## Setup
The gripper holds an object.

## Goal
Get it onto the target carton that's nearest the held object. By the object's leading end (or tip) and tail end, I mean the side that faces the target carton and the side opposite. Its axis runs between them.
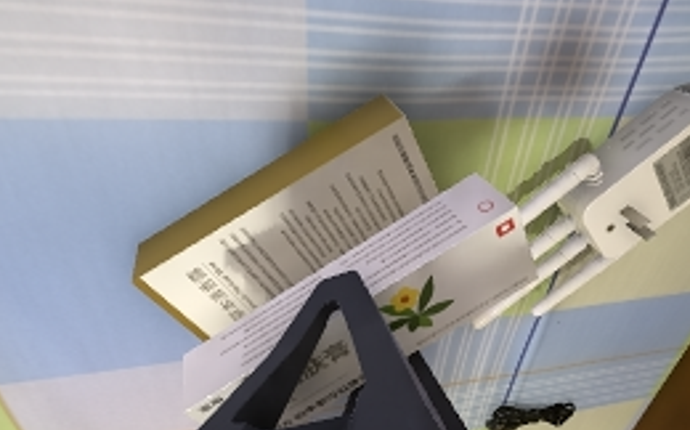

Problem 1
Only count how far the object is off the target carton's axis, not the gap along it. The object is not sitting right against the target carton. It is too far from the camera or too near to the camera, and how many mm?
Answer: Too near to the camera, by 7 mm.

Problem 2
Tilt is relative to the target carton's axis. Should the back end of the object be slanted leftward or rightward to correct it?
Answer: It should be slanted leftward.

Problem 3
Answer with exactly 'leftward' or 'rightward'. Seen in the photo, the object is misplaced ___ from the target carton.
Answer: rightward

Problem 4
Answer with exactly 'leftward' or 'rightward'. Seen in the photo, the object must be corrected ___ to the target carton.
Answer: leftward
